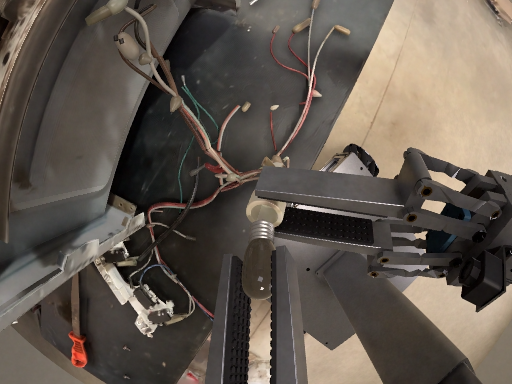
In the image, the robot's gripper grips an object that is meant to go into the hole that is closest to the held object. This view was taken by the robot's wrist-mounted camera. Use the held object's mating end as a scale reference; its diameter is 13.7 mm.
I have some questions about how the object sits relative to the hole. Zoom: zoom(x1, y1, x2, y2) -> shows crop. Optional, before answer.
zoom(200, 180, 320, 300)
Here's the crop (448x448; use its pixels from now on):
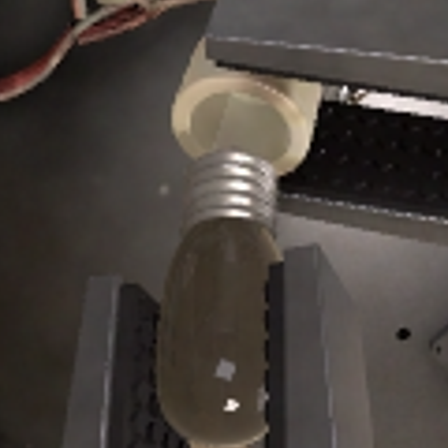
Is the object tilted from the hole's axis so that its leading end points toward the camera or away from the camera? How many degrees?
toward, 5°
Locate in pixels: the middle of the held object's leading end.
(232, 152)
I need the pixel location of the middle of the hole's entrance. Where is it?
(238, 132)
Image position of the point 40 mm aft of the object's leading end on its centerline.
(222, 401)
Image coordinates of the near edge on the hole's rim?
(250, 96)
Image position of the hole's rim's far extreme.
(228, 165)
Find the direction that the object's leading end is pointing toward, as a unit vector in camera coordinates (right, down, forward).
[0.05, -0.71, 0.70]
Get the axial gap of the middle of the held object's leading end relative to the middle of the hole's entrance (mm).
2.4 mm
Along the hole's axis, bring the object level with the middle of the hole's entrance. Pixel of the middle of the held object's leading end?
(235, 141)
